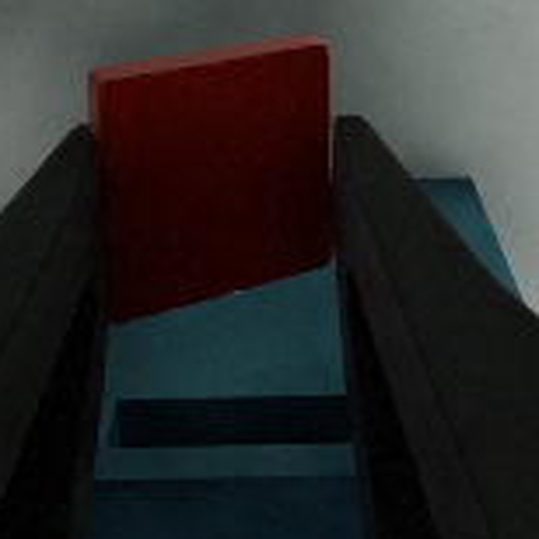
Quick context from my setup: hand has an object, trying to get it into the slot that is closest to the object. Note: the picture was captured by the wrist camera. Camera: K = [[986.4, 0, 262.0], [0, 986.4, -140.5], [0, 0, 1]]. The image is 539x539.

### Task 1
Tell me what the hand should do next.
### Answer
Twist the object 26 degrees clockwise, as seen from its rear end. Shift the object 1.6 mm right. Then guide it straight in.

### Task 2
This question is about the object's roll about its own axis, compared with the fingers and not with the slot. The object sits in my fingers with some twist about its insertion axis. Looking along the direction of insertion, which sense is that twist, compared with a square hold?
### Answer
Counterclockwise

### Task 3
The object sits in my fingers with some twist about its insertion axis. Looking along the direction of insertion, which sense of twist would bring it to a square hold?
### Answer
Clockwise

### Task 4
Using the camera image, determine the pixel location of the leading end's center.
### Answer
(219, 286)

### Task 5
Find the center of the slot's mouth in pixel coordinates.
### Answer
(239, 420)

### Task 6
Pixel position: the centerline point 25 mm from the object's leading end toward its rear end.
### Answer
(212, 58)

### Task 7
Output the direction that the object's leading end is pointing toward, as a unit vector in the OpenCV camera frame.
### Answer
[0.02, 0.99, 0.13]

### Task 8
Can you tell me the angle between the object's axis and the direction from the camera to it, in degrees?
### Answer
59 degrees

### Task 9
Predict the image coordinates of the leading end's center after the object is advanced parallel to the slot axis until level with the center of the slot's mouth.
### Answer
(225, 423)

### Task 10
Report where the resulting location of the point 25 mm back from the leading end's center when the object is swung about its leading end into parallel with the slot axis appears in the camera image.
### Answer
(209, 60)
